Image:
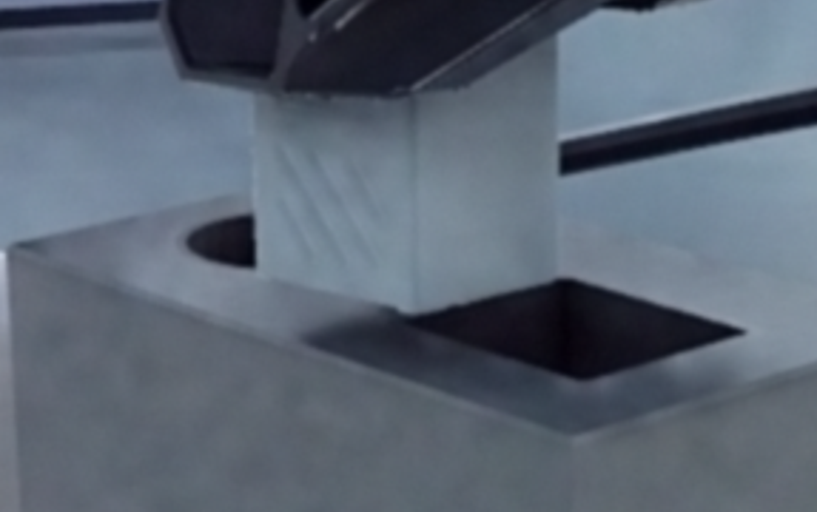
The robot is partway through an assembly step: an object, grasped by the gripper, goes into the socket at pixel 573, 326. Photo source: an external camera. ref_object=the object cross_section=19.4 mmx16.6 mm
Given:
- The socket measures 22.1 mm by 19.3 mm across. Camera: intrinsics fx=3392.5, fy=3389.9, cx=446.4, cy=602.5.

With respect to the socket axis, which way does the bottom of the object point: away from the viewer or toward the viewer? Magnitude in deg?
Toward, 4 degrees
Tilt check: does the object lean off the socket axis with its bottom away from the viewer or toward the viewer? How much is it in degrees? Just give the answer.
Toward, 4 degrees
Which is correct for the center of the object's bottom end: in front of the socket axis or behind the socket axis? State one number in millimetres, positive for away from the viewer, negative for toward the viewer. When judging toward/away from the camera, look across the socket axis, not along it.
-0.7
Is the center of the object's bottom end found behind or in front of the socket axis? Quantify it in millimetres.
In front, 0.7 mm
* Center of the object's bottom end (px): (407, 280)
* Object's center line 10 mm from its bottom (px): (405, 159)
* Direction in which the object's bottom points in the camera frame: [0.02, 0.95, 0.31]
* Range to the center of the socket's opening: 28.0 cm
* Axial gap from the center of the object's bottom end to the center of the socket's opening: 4.2 mm
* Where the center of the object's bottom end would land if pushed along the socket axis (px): (408, 330)
